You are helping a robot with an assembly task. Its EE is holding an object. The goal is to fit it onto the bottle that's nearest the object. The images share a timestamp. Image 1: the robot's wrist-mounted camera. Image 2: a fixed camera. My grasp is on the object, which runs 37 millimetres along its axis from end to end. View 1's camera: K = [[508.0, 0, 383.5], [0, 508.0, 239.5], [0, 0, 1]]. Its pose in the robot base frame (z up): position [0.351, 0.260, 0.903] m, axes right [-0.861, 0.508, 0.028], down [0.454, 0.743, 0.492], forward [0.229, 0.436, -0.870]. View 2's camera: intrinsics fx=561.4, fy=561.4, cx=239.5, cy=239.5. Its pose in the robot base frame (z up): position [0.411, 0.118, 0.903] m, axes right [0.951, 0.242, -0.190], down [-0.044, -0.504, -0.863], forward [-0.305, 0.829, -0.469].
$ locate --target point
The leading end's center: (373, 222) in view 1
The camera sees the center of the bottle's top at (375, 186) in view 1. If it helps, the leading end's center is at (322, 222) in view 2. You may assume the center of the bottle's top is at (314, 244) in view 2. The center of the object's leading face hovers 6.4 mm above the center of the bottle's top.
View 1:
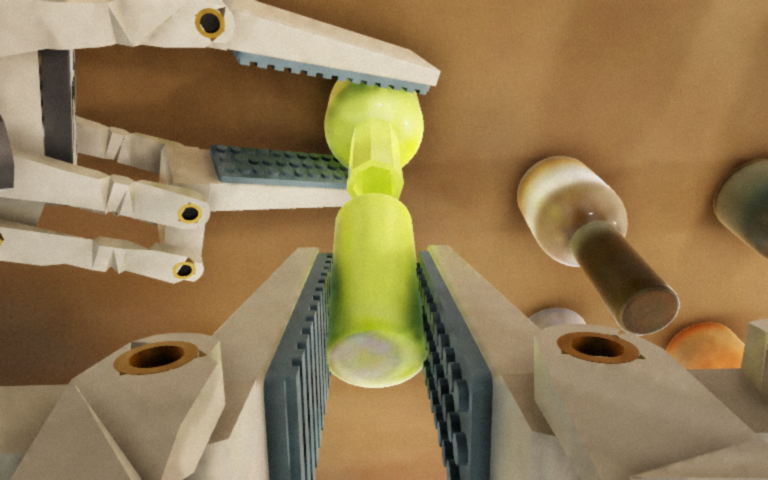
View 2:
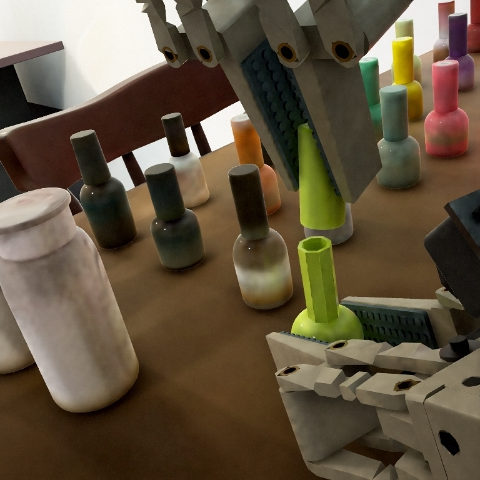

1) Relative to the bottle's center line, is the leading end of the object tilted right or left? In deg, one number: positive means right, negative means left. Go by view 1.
0
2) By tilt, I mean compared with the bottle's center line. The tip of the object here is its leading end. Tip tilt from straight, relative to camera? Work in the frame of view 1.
11° toward the camera.
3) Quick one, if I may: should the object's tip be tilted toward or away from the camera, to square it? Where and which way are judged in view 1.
Away
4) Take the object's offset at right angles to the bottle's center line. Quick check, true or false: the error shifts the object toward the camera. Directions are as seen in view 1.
False
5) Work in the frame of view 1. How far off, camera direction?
5.8 mm too far from the camera.
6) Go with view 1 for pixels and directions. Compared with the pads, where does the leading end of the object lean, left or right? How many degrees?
0°
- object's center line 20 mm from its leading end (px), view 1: (374, 287)
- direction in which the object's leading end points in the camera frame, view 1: [-0.03, -0.65, 0.76]
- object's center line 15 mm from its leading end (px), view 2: (322, 184)
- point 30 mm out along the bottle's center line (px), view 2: (303, 170)
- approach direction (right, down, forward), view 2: [0.19, 0.86, 0.47]
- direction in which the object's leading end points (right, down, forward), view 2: [0.06, 0.93, 0.36]
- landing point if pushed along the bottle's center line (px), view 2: (324, 237)
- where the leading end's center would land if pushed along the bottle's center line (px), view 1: (373, 209)
